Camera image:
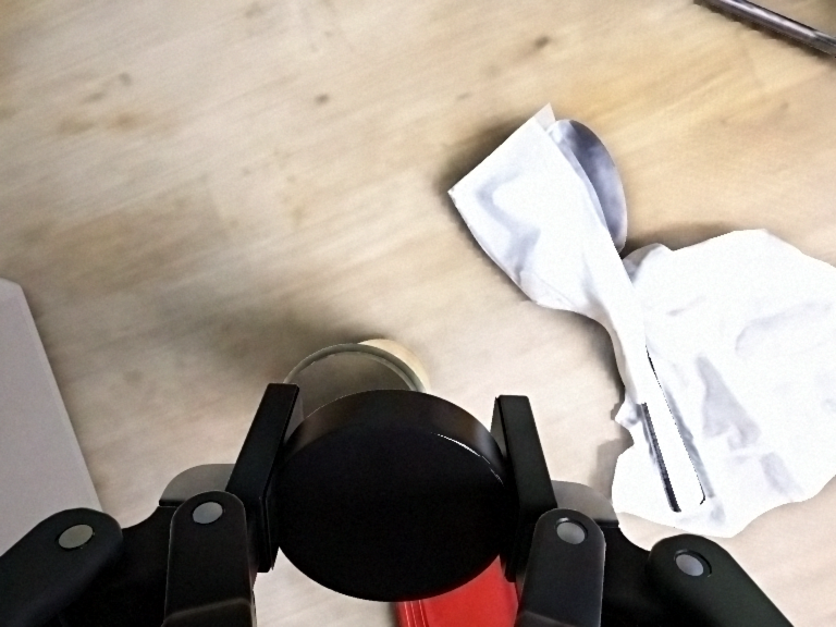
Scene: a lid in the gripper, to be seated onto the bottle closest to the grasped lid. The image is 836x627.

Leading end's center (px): (392, 482)
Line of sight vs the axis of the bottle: 14 degrees
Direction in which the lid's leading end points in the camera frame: [0.00, -0.45, 0.89]
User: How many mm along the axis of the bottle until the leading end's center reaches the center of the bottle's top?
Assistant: Can't tell exactly when looking along the axis: about 32 to 51 mm. A look from the side would help.
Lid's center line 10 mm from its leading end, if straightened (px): (389, 496)
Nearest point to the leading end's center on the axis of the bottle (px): (318, 468)
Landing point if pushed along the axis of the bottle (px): (403, 442)
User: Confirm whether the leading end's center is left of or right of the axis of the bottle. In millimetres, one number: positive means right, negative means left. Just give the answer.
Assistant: 16.5
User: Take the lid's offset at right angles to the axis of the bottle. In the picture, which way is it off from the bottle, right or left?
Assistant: right
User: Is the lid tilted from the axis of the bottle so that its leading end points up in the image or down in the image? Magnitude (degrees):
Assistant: Up, 28 degrees
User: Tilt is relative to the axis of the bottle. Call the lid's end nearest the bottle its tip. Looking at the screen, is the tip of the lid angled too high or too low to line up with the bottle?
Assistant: Too high
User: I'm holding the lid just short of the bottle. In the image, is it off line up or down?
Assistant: down
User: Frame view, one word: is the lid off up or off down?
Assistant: down
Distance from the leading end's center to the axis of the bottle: 16.7 mm
